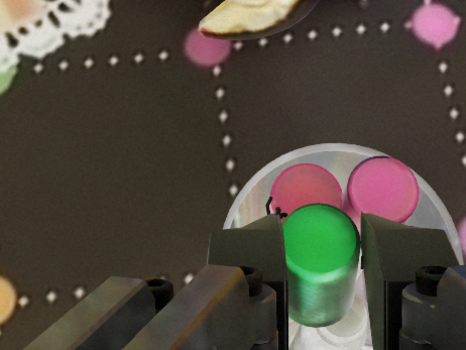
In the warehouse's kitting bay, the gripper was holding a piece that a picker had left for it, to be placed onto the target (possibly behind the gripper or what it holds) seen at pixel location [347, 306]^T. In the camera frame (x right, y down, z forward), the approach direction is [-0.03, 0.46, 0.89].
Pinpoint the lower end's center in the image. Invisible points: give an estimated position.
(315, 289)
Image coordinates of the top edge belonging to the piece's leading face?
(313, 253)
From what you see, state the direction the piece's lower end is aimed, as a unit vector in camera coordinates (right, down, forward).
[0.03, 0.64, 0.77]
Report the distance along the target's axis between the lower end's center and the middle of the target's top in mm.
Unclear when looking along the axis: roughly 9 to 36 mm. A side view would help.
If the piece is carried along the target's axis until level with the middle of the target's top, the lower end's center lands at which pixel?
(308, 306)
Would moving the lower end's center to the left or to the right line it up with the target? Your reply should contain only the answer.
right
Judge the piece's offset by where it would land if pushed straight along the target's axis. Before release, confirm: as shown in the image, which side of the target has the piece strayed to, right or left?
Left
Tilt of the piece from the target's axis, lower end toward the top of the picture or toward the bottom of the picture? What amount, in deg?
down, 12 degrees
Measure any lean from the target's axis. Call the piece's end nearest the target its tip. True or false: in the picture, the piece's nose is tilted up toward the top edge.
False
